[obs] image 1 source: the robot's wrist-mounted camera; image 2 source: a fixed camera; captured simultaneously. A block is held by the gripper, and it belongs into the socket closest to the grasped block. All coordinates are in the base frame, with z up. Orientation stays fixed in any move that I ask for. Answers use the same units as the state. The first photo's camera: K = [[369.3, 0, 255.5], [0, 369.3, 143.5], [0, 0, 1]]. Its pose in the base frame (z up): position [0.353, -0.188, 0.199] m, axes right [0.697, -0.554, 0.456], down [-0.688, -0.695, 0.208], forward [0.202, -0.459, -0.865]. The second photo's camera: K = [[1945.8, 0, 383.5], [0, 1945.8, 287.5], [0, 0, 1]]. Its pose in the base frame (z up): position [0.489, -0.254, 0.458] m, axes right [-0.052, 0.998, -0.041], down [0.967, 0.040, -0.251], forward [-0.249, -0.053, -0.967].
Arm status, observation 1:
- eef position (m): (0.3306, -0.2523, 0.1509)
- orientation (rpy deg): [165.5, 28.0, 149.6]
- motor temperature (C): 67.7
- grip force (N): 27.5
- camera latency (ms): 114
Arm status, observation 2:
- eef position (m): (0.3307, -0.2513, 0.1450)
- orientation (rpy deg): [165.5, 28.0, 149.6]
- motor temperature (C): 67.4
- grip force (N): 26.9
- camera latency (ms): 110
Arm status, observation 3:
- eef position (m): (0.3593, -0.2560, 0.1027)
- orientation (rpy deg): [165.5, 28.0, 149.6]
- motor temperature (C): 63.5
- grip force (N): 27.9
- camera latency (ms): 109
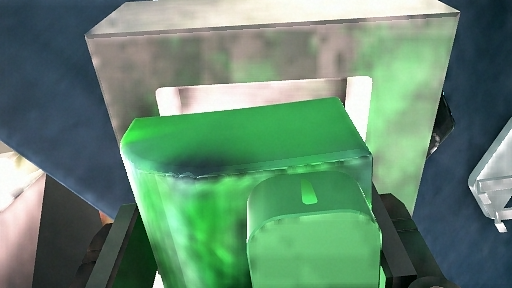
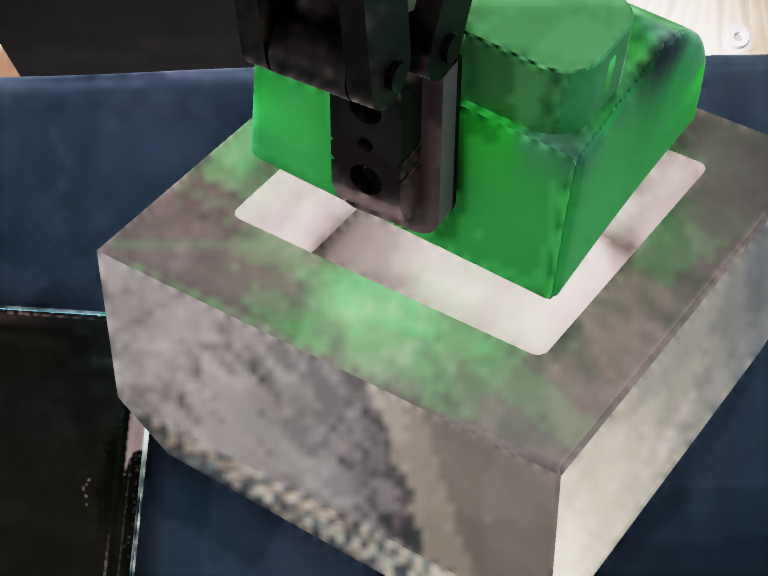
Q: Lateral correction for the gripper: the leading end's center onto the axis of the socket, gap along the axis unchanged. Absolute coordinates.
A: (0.3658, -0.2564, 0.1068)
